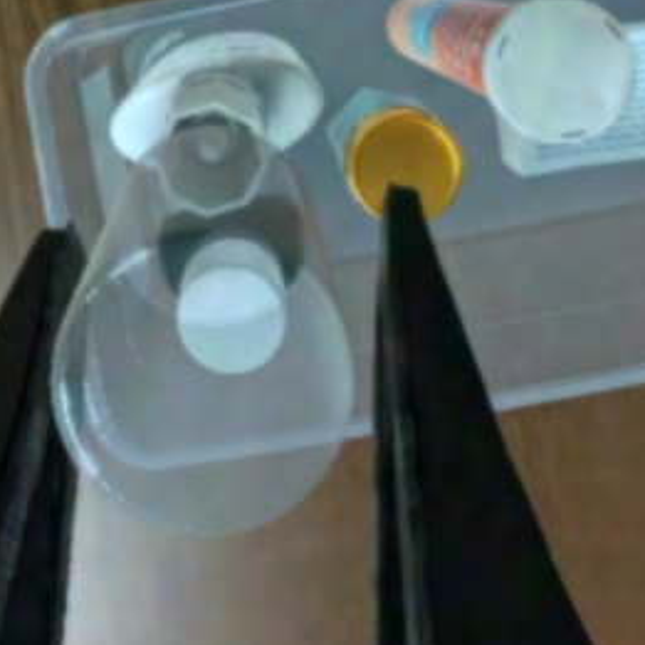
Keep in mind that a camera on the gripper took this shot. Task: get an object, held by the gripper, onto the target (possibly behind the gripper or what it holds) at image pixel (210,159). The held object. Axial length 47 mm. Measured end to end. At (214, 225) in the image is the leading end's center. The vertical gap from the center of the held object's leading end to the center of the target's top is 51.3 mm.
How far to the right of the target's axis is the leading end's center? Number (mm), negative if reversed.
2.4
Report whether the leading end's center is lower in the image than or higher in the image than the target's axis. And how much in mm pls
2.6 mm higher
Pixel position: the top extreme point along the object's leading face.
(214, 124)
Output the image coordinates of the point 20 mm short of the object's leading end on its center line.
(210, 276)
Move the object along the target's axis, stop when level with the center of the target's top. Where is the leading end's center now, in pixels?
(221, 147)
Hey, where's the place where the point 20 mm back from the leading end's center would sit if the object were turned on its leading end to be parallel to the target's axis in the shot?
(209, 276)
